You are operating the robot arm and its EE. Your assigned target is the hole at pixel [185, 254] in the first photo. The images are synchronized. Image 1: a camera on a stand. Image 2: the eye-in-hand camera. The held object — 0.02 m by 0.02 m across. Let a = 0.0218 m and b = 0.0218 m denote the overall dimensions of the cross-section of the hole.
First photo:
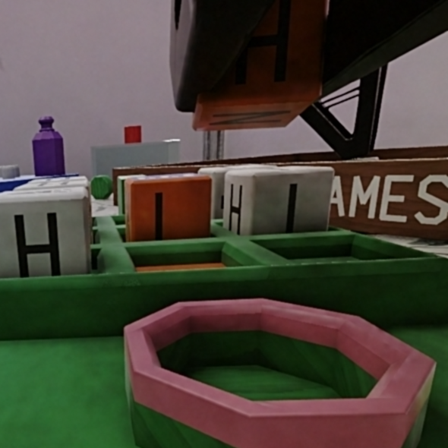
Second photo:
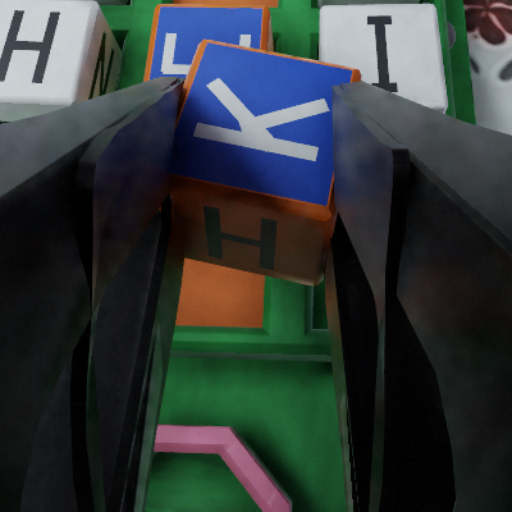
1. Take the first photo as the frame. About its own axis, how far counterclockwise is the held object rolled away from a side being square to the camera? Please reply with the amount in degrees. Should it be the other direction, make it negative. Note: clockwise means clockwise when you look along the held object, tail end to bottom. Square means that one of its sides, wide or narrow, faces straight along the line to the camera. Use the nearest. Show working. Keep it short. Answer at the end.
Across its bottom, its midline runs from (194, 121) to (303, 115)
Square to the camera, that would run from (194, 123) to (305, 113)
So it's rolled about 9° counterclockwise
Final answer: 9
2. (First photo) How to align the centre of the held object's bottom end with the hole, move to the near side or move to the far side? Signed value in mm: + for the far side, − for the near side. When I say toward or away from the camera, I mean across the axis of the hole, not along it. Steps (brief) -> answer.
The first photo: bottom at (247, 118), hole at (185, 254)
The second photo: bottom at (259, 200), hole at (198, 252)
Let g be the gap along the axis, d the offset away from the first photo's camera, and s the offset to the right in the first photo
s ≈ 10.9 mm
In the first photo it looks 26.5 mm out along the axis: 0.98 g + 0.22 d - 0.01 s = 26.5
In the second photo it looks 10.1 mm across the axis (right is positive): 0.79 d + 0.62 s = 10.1
Solving: g = 26.2 mm, d = 4.2 mm
Final answer: -4.2
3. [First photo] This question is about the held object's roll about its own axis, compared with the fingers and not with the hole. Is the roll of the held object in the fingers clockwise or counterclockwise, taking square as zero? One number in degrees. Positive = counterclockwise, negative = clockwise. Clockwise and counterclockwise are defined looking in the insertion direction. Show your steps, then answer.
Across its bottom, its midline runs from (194, 121) to (303, 115)
Square in the fingers, that would run from (195, 118) to (299, 118)
So it's rolled about 12° clockwise
Final answer: -12
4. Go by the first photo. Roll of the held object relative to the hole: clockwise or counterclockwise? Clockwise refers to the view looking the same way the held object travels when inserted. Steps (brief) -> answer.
Across its bottom, its midline runs from (194, 121) to (303, 115)
Matched to the hole, that would run from (195, 118) to (300, 117)
So it's rolled about 10° clockwise
Final answer: Clockwise
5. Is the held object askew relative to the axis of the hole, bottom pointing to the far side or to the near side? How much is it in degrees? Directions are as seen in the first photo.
11 degrees to the near side
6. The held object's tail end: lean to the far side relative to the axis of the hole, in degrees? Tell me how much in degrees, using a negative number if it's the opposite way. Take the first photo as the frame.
11
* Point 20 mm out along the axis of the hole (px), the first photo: (187, 156)
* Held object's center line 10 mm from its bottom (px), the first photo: (250, 64)
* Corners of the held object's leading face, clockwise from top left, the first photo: (197, 106), (322, 99), (289, 128), (191, 132)
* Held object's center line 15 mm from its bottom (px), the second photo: (261, 141)
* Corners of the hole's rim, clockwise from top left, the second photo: (137, 180), (273, 183), (267, 332), (116, 328)
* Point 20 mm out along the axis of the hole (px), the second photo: (179, 219)
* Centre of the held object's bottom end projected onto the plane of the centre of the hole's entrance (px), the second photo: (270, 247)
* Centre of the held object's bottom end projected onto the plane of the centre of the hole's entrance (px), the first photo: (239, 250)
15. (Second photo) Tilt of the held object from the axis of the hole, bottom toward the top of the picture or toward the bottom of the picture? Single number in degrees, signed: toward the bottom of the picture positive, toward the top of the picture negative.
10
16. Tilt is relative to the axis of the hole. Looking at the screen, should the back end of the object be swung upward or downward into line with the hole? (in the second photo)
downward
